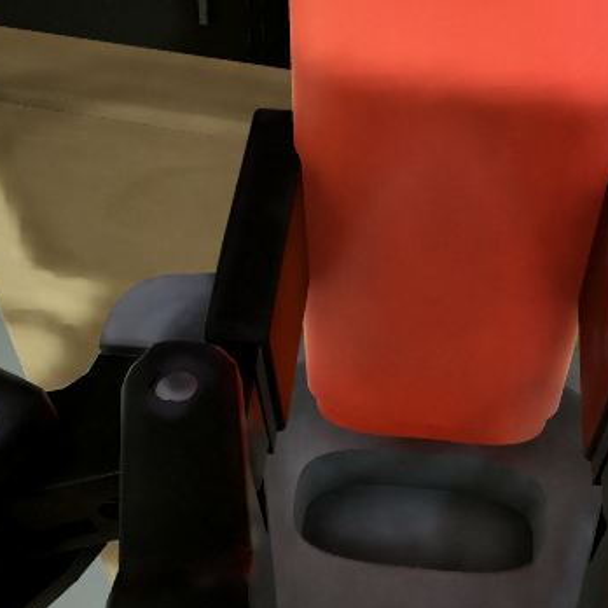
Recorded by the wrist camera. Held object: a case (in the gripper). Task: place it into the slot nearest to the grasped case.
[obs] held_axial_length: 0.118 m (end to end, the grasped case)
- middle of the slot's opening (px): [420, 508]
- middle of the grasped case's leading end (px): [431, 397]
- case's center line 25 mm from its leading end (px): [440, 302]
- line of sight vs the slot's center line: 20.2 degrees
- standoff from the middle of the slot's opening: 0.0077 m
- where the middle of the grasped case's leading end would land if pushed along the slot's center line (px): [429, 417]
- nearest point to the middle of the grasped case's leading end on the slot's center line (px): [422, 492]
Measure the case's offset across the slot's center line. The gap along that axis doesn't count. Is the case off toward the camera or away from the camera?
away from the camera
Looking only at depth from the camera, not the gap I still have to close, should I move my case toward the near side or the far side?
Toward the near side.
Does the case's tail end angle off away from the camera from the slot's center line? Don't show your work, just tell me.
yes
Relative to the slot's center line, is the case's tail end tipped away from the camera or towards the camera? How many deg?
8.5 degrees away
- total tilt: 8.6 degrees
